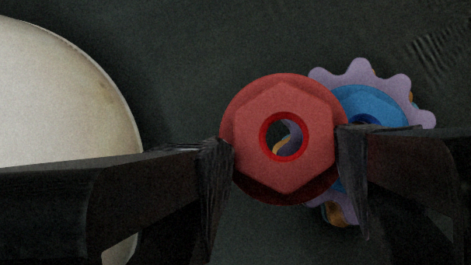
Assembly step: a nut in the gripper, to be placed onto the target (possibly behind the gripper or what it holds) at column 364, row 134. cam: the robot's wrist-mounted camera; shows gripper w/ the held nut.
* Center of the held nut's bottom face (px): [284, 138]
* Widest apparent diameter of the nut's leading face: 132 px
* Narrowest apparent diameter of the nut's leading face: 130 px
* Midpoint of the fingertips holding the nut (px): [284, 145]
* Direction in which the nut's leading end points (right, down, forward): [-0.03, 0.17, 0.98]
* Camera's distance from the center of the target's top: 17.1 cm
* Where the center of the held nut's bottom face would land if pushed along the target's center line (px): [282, 142]

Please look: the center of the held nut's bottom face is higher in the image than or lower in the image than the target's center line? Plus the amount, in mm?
Lower, 3 mm

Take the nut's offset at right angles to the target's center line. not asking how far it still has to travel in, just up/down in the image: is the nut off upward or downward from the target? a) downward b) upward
a

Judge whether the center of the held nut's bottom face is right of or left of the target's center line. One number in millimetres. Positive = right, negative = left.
-24

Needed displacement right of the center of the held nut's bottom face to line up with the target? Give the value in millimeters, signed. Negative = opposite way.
24

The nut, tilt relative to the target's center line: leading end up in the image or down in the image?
Up

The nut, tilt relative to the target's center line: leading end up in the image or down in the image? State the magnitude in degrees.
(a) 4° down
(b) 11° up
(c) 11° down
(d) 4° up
d

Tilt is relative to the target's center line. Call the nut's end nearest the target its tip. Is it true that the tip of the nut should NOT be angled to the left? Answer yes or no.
no
